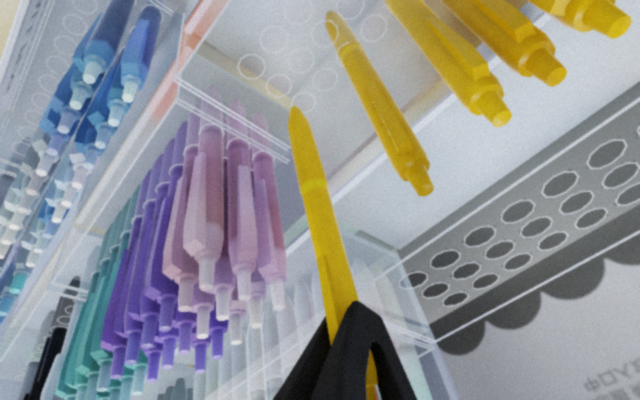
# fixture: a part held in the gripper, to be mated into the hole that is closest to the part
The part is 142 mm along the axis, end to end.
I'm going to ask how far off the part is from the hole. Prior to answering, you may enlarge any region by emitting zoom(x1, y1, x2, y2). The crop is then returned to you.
zoom(250, 70, 350, 170)
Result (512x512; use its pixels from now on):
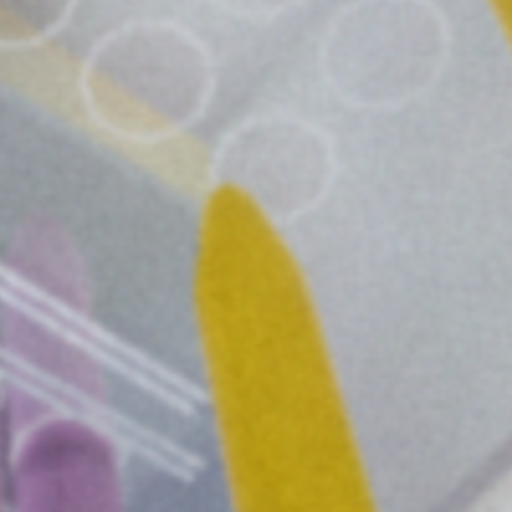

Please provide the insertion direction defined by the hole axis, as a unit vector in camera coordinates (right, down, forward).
[-0.17, -0.71, 0.68]

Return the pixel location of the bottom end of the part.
(225, 190)

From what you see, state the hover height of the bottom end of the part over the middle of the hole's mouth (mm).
4.2 mm

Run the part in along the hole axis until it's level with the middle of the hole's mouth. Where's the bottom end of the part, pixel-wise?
(220, 167)

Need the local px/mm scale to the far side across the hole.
8.6

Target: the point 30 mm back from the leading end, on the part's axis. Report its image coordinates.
(282, 418)

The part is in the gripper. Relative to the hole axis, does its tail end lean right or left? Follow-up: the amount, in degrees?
right, 1 degree

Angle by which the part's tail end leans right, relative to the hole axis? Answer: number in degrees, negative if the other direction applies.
+1

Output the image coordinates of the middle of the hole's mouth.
(272, 169)

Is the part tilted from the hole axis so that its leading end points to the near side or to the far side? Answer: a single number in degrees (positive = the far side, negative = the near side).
-10

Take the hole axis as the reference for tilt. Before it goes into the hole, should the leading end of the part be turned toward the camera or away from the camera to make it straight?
away

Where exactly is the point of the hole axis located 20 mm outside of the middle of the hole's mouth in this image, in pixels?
(302, 285)

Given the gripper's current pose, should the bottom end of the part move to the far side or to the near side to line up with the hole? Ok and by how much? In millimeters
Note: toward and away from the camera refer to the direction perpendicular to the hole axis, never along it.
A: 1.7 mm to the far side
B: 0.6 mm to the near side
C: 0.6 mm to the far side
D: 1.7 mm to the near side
A

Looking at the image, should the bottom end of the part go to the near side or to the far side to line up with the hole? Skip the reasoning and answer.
far side
